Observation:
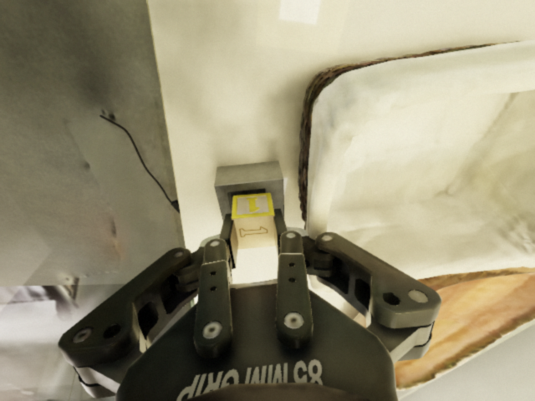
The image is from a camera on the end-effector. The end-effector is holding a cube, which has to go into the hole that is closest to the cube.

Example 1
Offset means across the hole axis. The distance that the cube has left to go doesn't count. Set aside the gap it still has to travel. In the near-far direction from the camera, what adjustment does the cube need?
Move it nearer the camera.
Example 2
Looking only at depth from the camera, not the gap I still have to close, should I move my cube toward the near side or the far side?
Toward the near side.
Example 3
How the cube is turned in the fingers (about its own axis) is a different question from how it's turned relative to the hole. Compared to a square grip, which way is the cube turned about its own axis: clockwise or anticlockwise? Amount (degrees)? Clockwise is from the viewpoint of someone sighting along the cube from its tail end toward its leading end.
clockwise, 1°
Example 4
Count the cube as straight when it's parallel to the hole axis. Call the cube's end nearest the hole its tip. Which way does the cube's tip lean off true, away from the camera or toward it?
Away
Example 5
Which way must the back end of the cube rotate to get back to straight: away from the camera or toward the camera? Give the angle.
Away from the camera, 4°
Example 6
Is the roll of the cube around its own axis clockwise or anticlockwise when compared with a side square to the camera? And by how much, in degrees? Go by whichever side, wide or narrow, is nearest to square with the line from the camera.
anticlockwise, 2°
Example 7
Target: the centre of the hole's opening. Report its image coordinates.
(248, 205)
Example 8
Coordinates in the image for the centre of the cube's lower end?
(253, 209)
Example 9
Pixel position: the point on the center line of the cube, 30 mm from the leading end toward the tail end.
(254, 233)
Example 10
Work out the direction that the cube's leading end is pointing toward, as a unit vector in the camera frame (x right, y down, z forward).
[-0.08, -0.55, 0.83]
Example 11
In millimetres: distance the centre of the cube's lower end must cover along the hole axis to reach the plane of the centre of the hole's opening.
2.9 mm
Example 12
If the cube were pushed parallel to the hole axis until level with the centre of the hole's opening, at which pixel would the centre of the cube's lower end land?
(253, 207)
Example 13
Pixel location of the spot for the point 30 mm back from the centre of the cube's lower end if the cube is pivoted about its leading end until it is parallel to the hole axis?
(255, 235)
